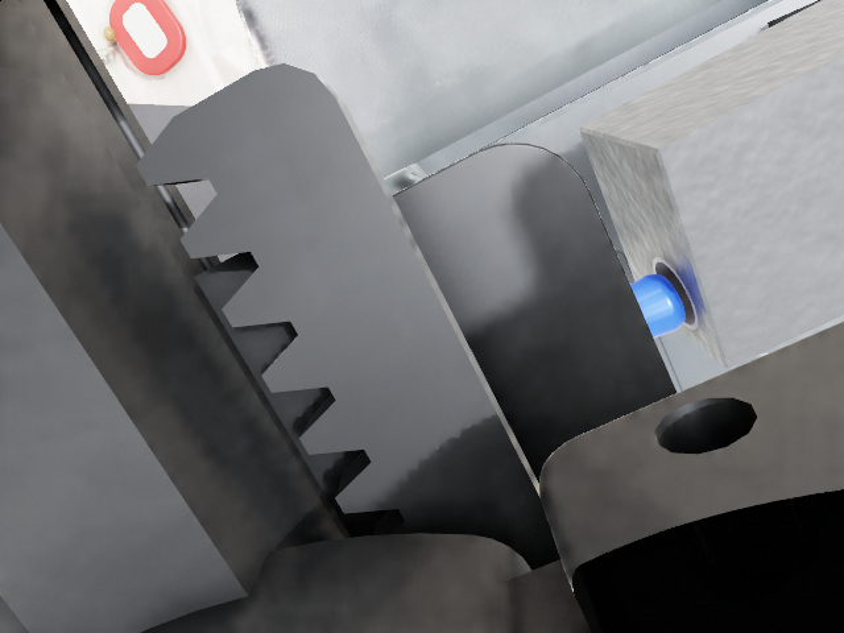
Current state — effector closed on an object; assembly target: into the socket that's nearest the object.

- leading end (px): [672, 297]
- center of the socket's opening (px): [674, 293]
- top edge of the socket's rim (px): [657, 262]
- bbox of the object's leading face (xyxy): [657, 271, 688, 323]
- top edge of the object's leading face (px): [658, 271]
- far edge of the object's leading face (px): [665, 300]
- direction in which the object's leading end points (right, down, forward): [0.89, -0.44, -0.13]
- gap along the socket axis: 1.5 mm
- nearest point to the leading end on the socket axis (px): [667, 296]
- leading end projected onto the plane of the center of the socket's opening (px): [680, 293]
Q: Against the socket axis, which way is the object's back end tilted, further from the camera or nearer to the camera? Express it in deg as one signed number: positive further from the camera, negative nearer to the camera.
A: 1
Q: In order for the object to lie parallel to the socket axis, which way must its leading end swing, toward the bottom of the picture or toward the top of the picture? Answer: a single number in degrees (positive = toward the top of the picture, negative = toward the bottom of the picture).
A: 1
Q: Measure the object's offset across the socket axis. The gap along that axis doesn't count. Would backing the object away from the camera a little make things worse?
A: No
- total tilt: 1°
